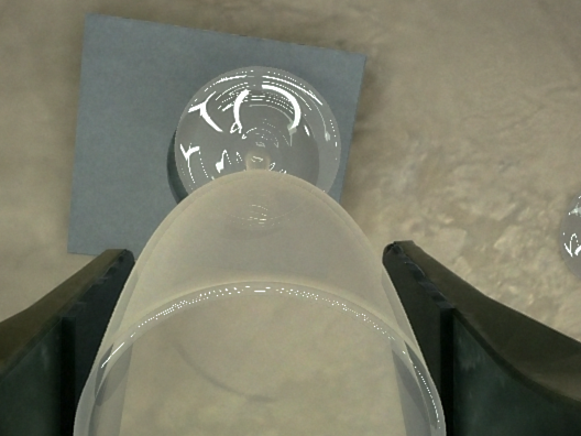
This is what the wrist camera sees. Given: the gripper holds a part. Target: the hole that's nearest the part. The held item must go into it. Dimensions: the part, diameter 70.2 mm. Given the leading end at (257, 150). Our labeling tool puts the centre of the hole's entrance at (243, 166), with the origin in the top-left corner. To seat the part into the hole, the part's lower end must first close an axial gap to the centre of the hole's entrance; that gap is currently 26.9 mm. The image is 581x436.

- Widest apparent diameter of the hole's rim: 154 px
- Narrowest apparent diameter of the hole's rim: 149 px
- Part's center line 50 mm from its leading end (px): (257, 179)
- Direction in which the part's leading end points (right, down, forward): [0.00, -0.31, 0.95]
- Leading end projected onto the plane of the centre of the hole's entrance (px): (250, 139)
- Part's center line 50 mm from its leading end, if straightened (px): (274, 175)
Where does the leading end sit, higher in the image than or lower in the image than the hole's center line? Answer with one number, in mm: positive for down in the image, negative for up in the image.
-12.8
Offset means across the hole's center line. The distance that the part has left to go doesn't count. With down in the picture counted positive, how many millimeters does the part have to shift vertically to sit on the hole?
12.8 mm
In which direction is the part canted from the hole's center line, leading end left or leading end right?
Right
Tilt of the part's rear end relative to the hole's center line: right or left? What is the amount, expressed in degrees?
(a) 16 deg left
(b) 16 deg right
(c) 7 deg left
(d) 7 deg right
c
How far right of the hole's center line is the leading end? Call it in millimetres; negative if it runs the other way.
3.3
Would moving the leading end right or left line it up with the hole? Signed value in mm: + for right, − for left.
-3.3
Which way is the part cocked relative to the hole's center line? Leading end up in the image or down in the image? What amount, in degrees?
Up, 1 deg
